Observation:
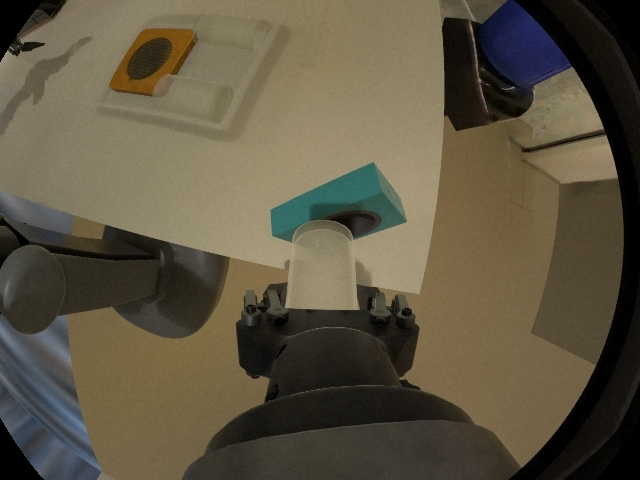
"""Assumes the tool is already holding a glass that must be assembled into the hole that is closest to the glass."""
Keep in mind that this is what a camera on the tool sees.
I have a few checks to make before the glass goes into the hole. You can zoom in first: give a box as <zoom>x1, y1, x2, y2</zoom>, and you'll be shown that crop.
<zoom>230, 140, 440, 350</zoom>
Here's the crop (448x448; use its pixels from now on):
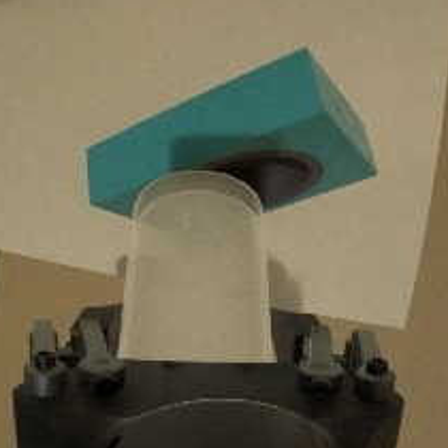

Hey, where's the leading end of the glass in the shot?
[198, 209]

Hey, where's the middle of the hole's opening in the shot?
[249, 185]

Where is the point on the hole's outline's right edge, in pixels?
[310, 175]

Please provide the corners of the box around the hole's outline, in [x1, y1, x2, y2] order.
[187, 156, 310, 209]

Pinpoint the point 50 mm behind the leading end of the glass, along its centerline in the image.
[196, 300]

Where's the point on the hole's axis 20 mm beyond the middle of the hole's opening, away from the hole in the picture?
[256, 222]

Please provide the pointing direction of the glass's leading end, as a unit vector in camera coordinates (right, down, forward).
[0.02, -0.79, 0.61]

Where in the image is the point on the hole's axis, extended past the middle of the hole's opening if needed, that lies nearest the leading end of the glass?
[252, 204]

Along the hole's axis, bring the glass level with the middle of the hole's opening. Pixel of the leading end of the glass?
[195, 189]

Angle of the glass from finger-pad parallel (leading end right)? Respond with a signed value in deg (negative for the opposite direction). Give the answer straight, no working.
+0.6

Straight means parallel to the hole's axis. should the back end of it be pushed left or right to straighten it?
right

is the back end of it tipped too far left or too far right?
left

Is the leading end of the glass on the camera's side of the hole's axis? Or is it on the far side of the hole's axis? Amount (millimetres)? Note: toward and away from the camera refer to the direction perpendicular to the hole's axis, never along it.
Hard to tell from this view: probably between 13.0 mm to the camera's side and 1.0 mm to the camera's side. A closer look or another angle would help.

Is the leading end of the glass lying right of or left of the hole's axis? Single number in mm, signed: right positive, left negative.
-26.6

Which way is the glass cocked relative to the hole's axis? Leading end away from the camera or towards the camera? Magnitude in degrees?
Away, 18.4 degrees
